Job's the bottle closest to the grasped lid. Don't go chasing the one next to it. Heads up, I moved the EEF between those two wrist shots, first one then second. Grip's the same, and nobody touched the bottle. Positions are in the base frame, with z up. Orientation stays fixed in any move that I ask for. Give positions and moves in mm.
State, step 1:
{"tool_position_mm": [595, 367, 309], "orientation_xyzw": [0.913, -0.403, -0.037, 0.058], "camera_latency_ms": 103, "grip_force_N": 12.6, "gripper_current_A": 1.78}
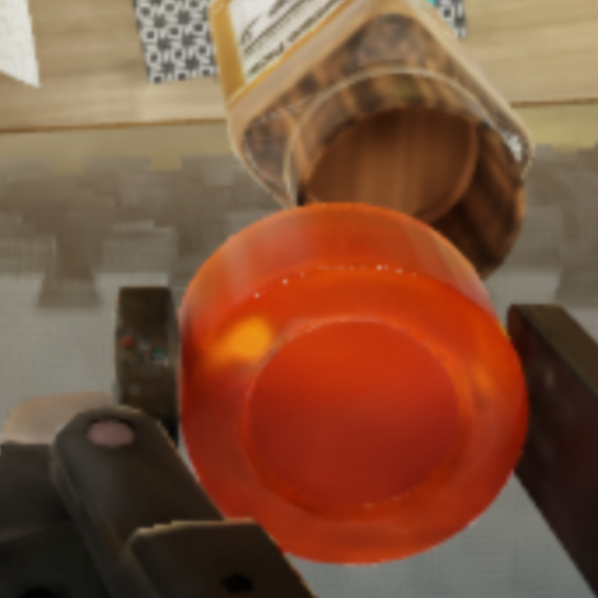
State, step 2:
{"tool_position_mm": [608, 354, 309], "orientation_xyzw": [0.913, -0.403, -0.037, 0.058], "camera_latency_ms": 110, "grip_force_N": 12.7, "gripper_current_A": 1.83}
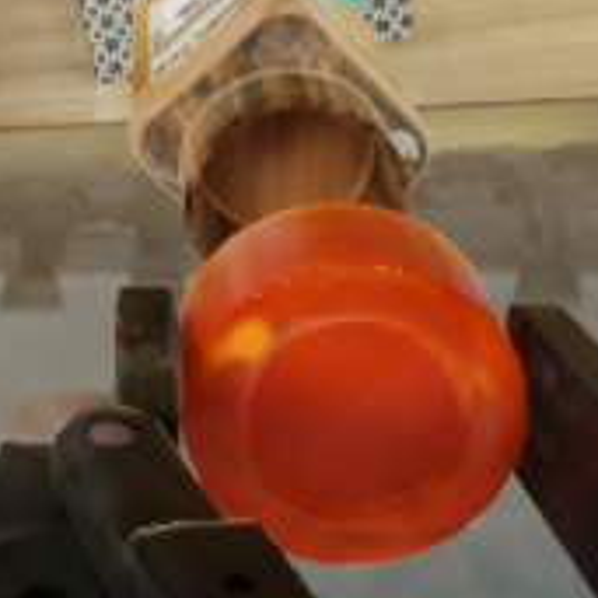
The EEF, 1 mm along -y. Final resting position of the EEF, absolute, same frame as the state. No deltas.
[608, 353, 309]
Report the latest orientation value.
[0.913, -0.403, -0.037, 0.058]
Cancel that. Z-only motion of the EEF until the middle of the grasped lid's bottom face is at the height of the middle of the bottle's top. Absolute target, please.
[608, 354, 275]
